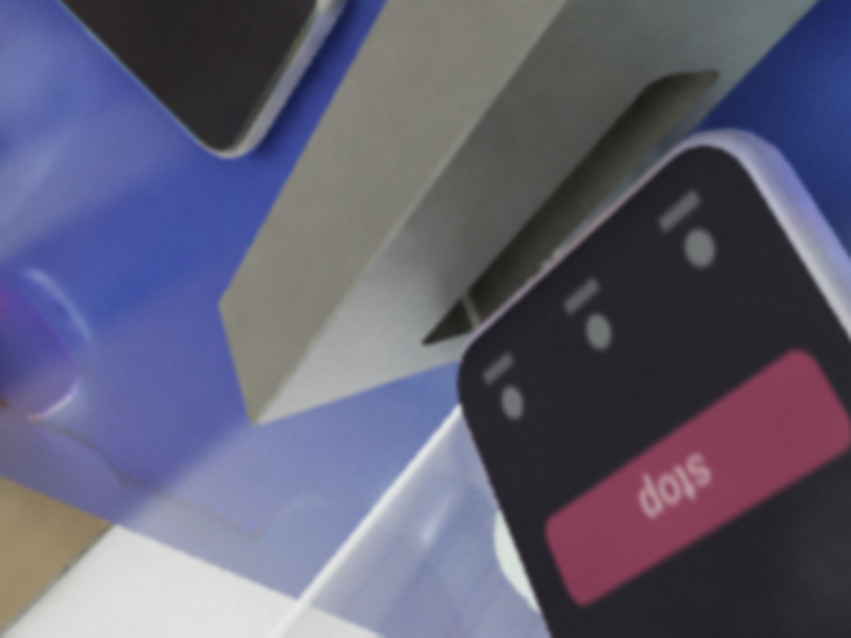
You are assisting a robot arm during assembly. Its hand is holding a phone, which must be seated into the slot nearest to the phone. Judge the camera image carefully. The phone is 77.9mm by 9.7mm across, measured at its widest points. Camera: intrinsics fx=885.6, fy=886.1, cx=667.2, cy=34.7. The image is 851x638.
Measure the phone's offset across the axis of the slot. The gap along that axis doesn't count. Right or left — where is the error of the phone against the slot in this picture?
Right
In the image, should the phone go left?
Yes
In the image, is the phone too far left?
No
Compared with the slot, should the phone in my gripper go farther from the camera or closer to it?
It should go closer to the camera.
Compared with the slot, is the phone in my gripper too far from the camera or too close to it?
It's too far from the camera.
